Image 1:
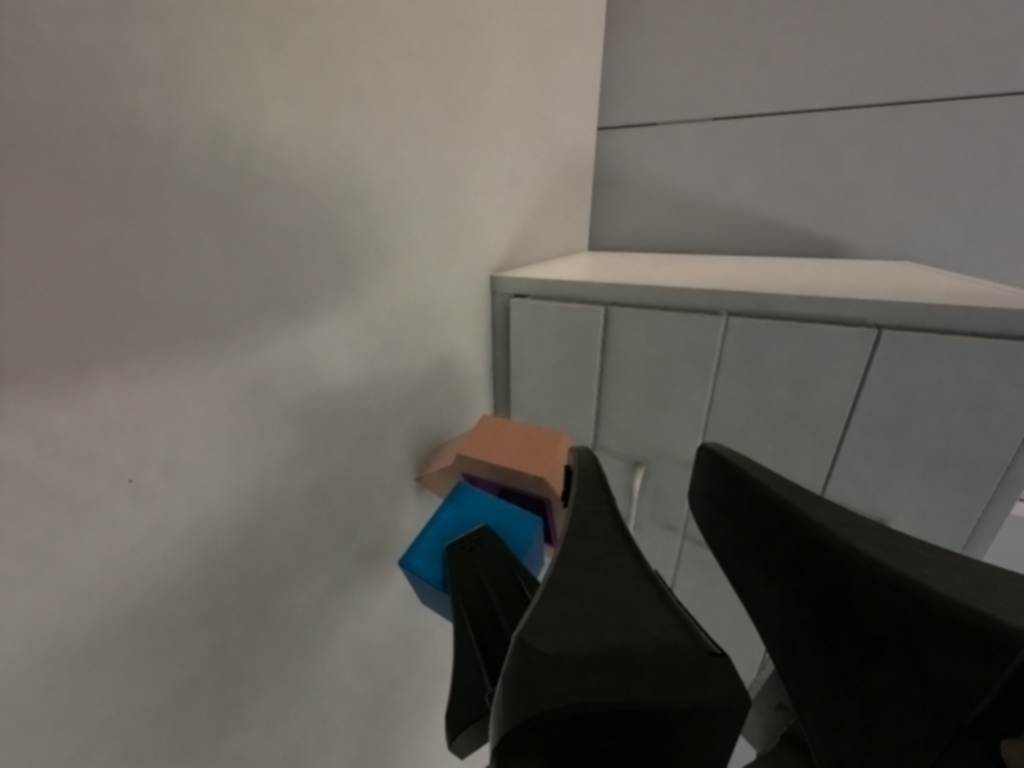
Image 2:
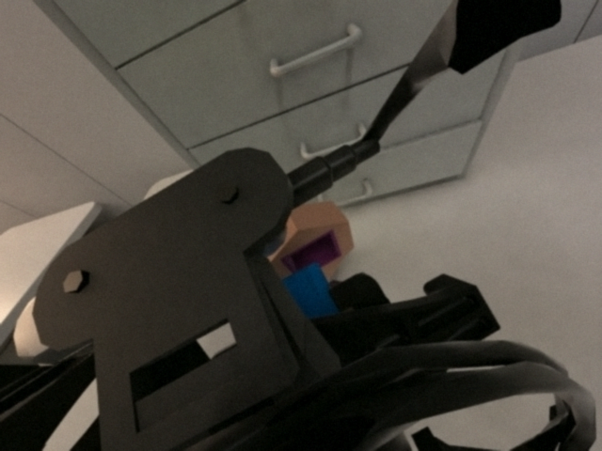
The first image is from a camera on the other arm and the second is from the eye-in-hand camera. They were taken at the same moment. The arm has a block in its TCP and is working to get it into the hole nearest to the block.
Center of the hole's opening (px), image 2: [314, 257]
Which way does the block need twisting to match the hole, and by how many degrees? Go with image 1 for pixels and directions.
Counterclockwise, 4.6°
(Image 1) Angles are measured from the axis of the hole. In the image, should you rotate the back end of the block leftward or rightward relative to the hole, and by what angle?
Rightward, 4.9°
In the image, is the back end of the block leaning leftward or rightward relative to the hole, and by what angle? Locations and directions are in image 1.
Leftward, 4.9°
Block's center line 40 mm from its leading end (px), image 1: [460, 593]
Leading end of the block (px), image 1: [503, 522]
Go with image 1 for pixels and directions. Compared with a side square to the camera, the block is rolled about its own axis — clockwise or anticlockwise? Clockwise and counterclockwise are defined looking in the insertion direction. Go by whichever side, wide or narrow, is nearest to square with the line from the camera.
Anticlockwise
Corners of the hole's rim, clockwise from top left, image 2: [284, 259], [329, 233], [338, 255], [300, 277]
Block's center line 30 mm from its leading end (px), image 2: [311, 313]
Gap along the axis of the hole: 0.019 m
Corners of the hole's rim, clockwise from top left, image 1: [467, 477], [544, 500], [552, 545], [484, 521]
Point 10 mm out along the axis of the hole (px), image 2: [318, 265]
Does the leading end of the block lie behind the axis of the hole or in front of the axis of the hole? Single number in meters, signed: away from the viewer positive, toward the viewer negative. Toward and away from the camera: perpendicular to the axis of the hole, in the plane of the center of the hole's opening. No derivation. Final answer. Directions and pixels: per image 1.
-0.026
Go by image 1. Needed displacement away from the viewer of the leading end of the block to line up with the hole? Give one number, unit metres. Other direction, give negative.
0.026
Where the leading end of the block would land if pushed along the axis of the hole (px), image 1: [518, 492]
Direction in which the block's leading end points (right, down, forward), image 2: [-0.40, -0.72, 0.57]
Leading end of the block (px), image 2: [297, 282]
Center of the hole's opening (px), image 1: [511, 512]
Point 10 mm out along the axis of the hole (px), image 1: [504, 526]
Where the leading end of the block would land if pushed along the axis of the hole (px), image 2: [290, 266]
